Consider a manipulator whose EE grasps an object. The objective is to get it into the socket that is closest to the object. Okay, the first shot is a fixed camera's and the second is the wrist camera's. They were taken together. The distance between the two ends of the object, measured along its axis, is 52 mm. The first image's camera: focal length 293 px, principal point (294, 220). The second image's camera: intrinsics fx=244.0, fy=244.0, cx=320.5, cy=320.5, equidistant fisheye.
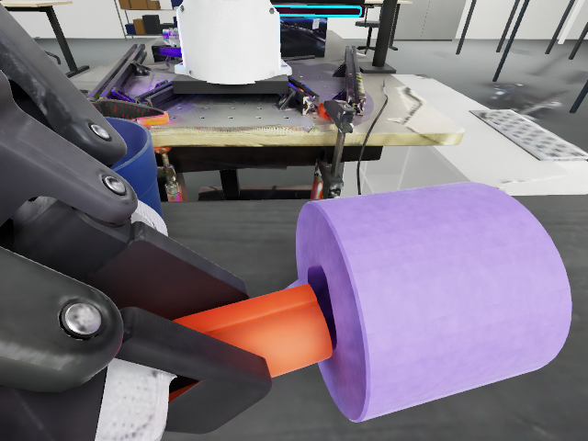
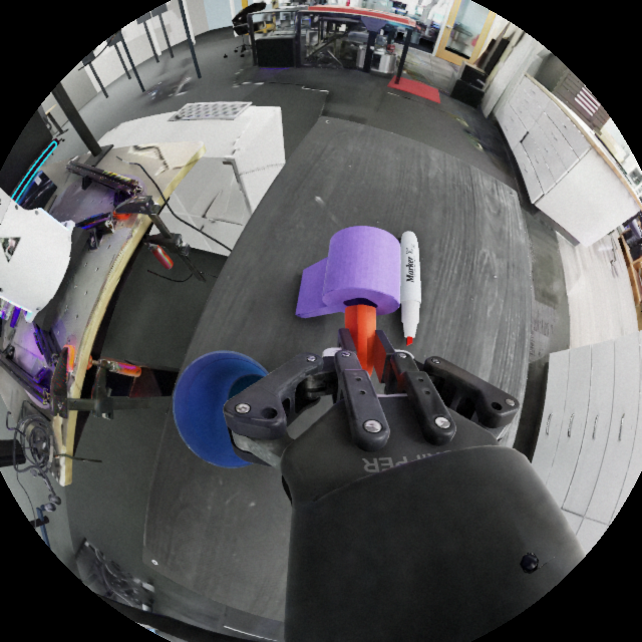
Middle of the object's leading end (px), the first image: (315, 316)
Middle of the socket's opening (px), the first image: (320, 302)
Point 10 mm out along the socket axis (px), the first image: (284, 309)
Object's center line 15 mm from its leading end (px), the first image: (263, 332)
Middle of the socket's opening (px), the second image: (360, 304)
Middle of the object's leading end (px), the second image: (360, 308)
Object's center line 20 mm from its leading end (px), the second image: (360, 334)
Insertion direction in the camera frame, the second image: [0.14, -0.96, 0.25]
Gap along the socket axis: 2 mm
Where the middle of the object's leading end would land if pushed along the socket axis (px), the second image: (360, 306)
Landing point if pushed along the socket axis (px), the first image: (320, 315)
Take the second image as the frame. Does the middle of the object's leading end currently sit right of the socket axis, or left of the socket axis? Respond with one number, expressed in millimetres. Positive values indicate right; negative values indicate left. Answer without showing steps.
0
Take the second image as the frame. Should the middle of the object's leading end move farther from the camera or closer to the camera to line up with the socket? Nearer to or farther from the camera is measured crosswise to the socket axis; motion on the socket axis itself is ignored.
Closer
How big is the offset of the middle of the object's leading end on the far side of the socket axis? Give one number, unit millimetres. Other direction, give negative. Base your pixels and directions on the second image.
5
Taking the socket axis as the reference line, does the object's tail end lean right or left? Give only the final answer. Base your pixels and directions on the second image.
Right
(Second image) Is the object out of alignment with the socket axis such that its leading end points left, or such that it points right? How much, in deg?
6° left
